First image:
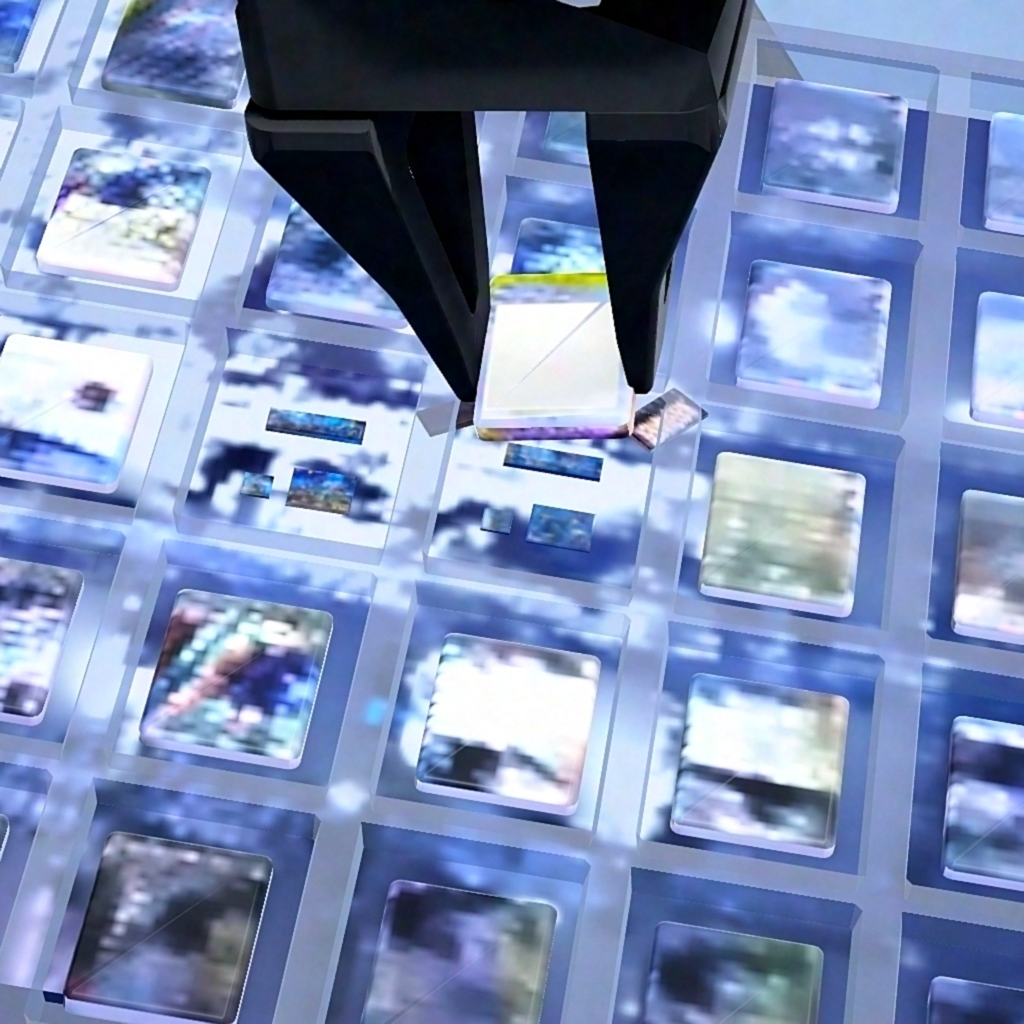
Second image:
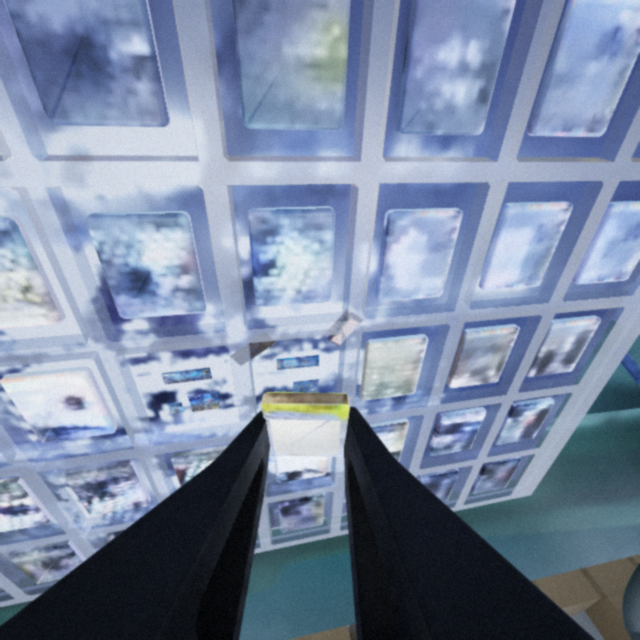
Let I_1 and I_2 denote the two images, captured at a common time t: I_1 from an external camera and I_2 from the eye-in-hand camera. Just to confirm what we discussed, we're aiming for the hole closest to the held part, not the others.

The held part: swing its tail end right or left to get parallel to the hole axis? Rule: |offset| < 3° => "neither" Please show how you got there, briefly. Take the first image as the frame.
Leading end at (562, 364)
10 mm back along its center line: (553, 328)
If it were straight, that would be at (568, 321)
The difference has a component of 13.2 px left
At about 6.03 px/mm, that's 13.2 / 6.03 = 2.2 mm
Its tail end leans asin(2.2 / 10) = 13° that way, so its leading end points right
Final answer: right
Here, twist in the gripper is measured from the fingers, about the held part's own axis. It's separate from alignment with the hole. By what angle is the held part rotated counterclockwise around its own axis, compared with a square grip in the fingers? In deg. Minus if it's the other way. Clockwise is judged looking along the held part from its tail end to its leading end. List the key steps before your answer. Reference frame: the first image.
Across its leading end, its midline runs from (485, 366) to (639, 363)
Square in the fingers, that would run from (486, 363) to (639, 366)
So it's rolled about 3° counterclockwise
Final answer: 3
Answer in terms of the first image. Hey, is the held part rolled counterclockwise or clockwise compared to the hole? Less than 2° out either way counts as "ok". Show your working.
Across its leading end, its midline runs from (485, 366) to (639, 363)
Matched to the hole, that would run from (486, 363) to (639, 366)
So it's rolled about 3° counterclockwise
Final answer: counterclockwise
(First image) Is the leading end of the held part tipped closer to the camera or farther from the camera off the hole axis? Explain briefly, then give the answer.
Leading end at (562, 364)
10 mm back along its center line: (553, 328)
If it were straight, that would be at (568, 321)
The difference has a component of 6.6 px closer to the camera
At about 4.15 px/mm, that's 6.6 / 4.15 = 1.6 mm
Its tail end leans asin(1.6 / 10) = 9° that way, so its leading end points farther from the camera
Final answer: farther
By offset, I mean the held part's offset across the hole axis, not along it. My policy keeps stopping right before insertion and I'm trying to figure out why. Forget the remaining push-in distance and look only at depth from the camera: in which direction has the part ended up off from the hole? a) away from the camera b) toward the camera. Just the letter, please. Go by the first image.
a
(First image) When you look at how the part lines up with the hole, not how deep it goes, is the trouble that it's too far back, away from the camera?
Yes
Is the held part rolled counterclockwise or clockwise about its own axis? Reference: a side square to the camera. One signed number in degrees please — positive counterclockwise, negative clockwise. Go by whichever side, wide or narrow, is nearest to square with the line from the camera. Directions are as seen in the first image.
-15
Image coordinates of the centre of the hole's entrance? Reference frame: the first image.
(547, 474)
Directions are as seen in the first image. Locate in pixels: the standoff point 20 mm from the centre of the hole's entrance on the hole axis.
(557, 391)
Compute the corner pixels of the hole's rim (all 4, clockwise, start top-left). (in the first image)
(462, 364), (667, 398), (636, 590), (420, 555)
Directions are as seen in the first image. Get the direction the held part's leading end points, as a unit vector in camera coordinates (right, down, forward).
[0.15, 0.57, 0.81]
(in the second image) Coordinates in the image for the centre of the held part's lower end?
(307, 419)
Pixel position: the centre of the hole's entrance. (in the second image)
(298, 385)
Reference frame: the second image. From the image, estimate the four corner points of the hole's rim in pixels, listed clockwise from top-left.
(246, 343), (346, 333), (339, 419), (256, 431)
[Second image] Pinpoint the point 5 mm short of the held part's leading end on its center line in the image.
(306, 433)
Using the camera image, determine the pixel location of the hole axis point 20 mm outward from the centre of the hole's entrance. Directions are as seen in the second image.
(306, 425)
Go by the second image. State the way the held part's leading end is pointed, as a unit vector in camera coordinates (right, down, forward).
[0.02, -0.67, 0.74]
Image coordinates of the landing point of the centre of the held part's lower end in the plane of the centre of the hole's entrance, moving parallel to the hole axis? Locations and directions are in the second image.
(298, 376)
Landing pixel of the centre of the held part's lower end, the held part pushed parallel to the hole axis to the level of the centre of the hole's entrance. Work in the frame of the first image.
(550, 454)
